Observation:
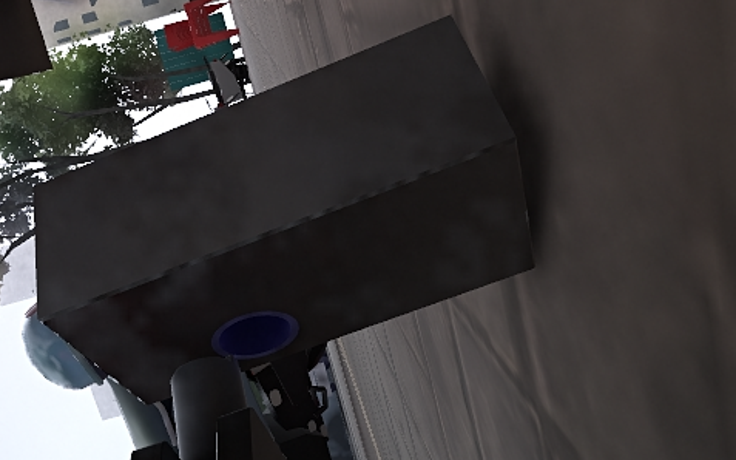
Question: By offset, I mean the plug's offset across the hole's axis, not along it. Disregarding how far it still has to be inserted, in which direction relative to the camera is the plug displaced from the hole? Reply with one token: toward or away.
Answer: toward

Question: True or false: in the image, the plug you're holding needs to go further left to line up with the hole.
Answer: False

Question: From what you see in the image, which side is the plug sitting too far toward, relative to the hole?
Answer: The left
